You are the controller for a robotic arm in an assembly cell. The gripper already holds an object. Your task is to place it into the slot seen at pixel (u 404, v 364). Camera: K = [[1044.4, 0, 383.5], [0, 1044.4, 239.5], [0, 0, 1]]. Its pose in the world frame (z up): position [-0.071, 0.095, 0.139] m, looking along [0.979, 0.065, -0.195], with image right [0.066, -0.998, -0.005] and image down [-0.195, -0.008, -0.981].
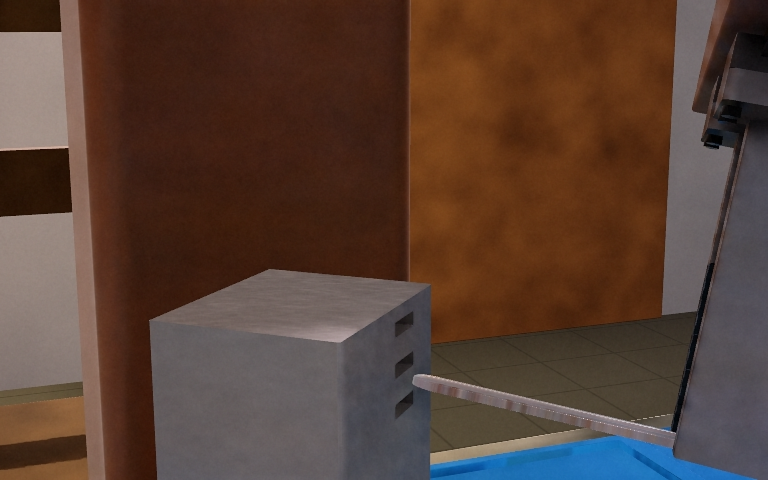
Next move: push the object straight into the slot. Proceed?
No. Tilt the object's rear end 6° toward the top of the picture and 9° to the near side, pivoting on its leading end. Twist it 11° counterclockwise, as seen from its rear end. Move the object 2.9 mm toward the top of the picture and 2.3 mm to the near side. Then slide it straight in.
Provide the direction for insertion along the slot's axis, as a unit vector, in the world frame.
[0.32, 0.95, 0.00]
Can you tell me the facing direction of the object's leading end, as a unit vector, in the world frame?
[0.20, 0.97, 0.15]
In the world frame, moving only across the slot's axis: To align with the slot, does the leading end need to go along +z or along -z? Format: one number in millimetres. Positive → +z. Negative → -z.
3.6
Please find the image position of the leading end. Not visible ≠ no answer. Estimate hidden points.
(413,378)
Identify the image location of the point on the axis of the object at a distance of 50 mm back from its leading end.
(630,429)
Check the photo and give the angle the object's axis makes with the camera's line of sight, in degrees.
80°
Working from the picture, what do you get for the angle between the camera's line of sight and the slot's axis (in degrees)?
70°
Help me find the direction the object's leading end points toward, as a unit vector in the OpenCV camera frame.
[-0.95, -0.19, 0.23]
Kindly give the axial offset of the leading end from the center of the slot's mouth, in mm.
1.7 mm
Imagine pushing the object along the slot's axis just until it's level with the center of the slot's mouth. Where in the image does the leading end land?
(406,377)
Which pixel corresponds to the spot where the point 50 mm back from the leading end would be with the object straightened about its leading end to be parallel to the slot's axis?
(631,407)
